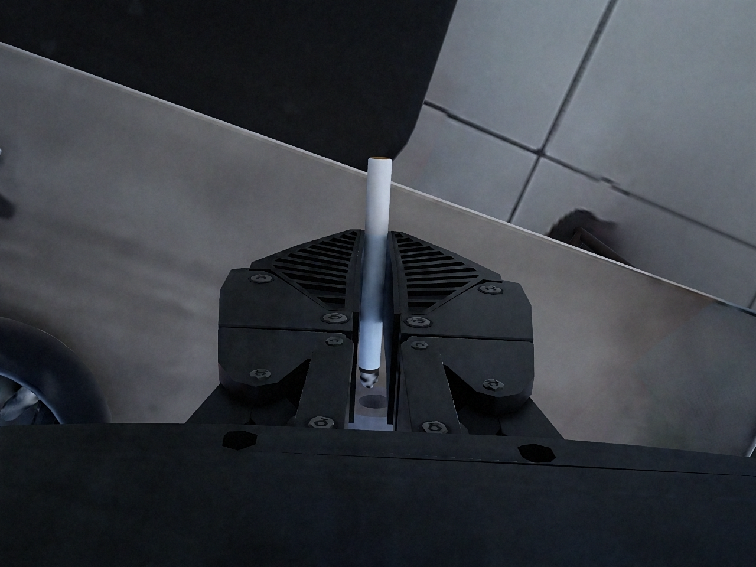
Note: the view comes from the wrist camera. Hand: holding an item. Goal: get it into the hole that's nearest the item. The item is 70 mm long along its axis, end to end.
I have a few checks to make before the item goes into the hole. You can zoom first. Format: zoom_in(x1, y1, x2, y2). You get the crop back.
zoom_in(280, 280, 430, 430)
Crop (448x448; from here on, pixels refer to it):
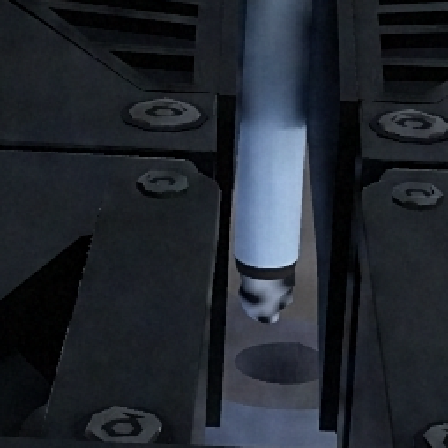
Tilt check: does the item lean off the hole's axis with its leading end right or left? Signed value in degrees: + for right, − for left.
0
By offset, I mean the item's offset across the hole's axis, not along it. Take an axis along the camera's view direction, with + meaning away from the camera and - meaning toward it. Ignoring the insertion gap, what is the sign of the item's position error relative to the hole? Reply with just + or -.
-
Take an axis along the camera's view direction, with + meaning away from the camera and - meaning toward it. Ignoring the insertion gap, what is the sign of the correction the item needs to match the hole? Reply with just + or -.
+
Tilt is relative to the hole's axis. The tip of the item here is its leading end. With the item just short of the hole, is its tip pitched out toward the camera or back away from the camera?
Back away from the camera
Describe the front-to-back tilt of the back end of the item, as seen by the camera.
Leaning toward the camera
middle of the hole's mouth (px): (283, 361)
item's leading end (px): (262, 318)
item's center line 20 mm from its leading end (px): (272, 139)
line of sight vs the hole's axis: 66°
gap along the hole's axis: 0.67 cm
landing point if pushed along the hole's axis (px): (259, 378)
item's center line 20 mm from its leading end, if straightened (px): (272, 134)
